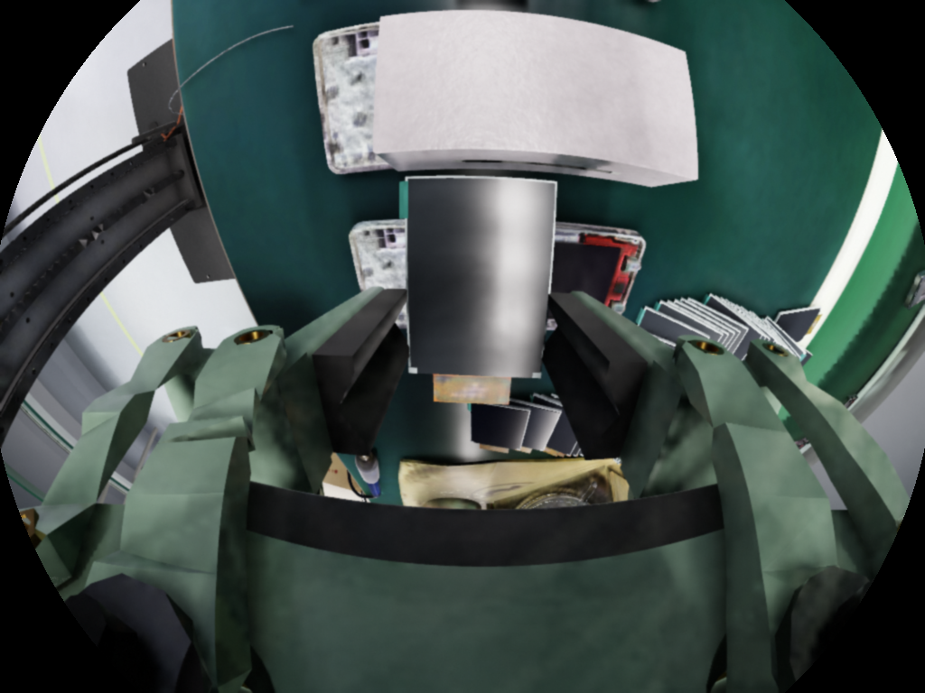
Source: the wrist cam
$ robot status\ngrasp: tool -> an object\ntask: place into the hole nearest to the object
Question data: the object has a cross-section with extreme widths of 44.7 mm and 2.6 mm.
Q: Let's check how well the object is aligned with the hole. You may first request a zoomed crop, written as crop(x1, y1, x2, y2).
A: crop(190, 100, 690, 600)
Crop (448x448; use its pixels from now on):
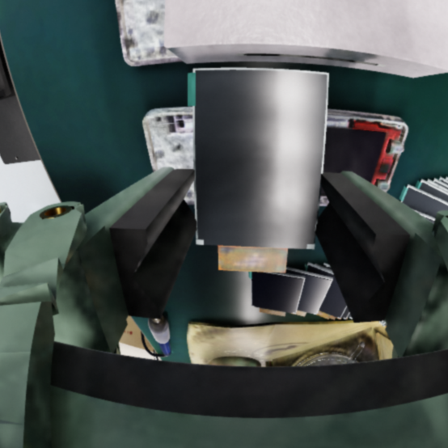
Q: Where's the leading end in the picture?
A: [257, 67]
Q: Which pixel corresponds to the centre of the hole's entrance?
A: [313, 57]
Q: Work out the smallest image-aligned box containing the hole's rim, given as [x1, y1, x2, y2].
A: [242, 53, 377, 64]
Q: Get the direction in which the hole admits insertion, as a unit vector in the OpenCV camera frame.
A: [0.00, -0.94, -0.34]
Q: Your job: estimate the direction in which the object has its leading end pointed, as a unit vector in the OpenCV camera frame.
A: [0.01, -0.93, -0.36]
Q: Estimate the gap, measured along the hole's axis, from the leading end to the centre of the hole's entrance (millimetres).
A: 4.6 mm
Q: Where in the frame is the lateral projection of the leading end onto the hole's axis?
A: [313, 70]
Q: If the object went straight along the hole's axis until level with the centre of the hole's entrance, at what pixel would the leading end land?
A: [257, 53]
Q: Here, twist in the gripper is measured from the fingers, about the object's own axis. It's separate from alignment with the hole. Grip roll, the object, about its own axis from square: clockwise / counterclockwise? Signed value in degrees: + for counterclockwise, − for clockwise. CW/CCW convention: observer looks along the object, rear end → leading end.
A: 2
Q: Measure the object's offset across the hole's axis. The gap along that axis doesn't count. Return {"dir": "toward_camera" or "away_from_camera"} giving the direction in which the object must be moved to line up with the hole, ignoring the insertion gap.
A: {"dir": "away_from_camera"}
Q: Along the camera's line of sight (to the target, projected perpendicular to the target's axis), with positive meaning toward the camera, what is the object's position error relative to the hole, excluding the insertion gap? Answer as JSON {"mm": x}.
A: {"mm": 3.6}
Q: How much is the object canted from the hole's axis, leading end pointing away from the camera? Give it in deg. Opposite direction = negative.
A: -1
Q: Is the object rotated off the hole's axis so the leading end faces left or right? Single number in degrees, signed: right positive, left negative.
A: 1
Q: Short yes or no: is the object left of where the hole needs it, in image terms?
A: Yes
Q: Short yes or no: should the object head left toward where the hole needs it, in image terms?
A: No
